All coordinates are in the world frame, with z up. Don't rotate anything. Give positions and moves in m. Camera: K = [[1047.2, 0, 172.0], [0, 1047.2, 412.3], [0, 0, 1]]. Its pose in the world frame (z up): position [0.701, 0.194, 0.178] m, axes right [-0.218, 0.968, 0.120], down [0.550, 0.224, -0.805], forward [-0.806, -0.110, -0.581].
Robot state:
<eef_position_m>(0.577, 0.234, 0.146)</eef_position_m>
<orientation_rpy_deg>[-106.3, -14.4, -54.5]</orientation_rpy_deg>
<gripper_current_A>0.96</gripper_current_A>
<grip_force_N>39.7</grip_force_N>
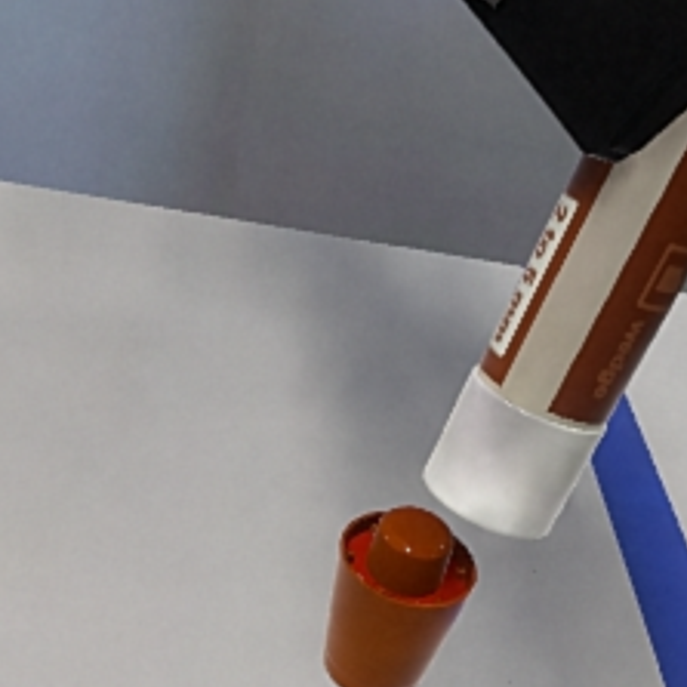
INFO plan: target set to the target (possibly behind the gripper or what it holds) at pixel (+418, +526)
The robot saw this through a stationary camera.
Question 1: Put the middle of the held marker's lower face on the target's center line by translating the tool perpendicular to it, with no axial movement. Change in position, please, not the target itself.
(0.005, -0.008, 0.000)
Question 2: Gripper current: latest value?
0.96 A
